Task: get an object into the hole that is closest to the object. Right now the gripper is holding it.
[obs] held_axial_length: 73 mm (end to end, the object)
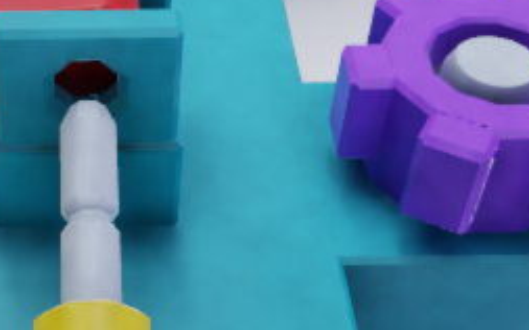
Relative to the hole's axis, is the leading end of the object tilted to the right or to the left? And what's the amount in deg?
left, 1°
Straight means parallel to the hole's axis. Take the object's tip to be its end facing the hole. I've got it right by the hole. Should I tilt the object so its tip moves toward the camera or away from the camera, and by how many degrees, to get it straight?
Tip away from the camera, 16°
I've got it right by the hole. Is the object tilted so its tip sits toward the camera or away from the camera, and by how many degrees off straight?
Tip toward the camera, 16°
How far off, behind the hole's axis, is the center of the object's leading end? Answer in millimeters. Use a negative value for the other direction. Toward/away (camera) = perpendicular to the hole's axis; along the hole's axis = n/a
0.1
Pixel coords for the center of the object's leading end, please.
(87, 108)
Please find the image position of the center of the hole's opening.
(86, 91)
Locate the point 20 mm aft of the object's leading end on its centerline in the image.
(90, 229)
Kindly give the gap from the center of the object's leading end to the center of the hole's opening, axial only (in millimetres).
3.6 mm
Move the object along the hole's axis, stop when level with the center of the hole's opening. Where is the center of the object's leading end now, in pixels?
(87, 92)
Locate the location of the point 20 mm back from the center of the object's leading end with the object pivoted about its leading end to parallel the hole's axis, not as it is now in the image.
(87, 206)
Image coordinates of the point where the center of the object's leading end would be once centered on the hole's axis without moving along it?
(86, 107)
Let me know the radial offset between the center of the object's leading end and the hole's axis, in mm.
0.2 mm
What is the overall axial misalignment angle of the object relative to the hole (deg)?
16°
